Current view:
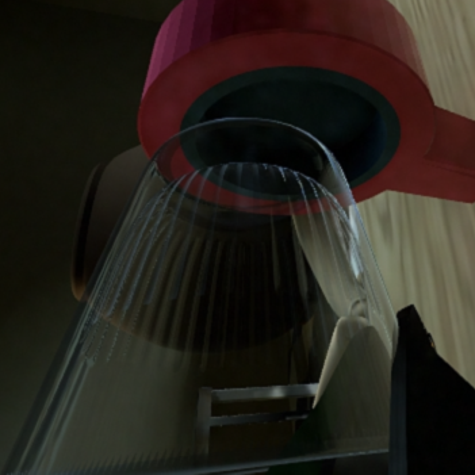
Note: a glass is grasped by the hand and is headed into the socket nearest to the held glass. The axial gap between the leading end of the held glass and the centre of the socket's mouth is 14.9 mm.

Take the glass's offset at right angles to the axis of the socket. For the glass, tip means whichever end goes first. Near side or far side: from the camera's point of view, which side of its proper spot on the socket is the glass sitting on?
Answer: Near side
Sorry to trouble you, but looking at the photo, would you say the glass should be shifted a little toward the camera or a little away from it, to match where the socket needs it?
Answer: away
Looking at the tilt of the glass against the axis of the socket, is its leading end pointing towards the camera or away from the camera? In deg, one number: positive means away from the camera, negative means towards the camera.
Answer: -1
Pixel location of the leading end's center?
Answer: (248, 170)
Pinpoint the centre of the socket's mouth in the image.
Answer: (293, 146)
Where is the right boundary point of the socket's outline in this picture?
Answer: (385, 146)
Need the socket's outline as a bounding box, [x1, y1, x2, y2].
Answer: [195, 79, 386, 195]
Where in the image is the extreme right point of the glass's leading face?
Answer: (334, 170)
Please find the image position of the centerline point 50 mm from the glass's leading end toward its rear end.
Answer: (243, 336)
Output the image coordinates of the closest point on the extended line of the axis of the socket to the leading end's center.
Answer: (294, 181)
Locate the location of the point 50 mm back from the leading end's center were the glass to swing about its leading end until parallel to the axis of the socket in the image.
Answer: (241, 335)
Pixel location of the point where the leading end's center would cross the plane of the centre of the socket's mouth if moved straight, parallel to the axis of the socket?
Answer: (249, 134)
